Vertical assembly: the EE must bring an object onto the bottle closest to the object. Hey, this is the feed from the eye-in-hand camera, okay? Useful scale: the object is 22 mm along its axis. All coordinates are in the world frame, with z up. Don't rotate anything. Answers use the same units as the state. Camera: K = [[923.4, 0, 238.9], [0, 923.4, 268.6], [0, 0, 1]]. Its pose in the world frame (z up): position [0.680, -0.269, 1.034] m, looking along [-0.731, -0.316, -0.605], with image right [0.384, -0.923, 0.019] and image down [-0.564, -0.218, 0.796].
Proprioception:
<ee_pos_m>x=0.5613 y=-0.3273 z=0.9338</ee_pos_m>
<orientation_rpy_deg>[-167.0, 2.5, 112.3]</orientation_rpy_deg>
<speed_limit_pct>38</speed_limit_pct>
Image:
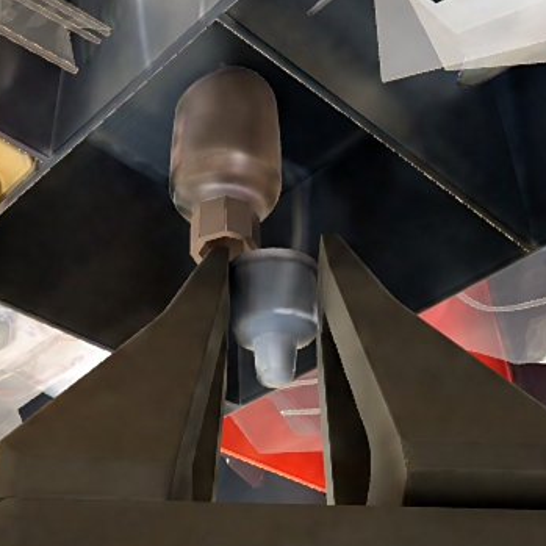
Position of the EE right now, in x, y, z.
x=0.5613 y=-0.3273 z=0.9338
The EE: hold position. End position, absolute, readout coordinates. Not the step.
x=0.5613 y=-0.3273 z=0.9338
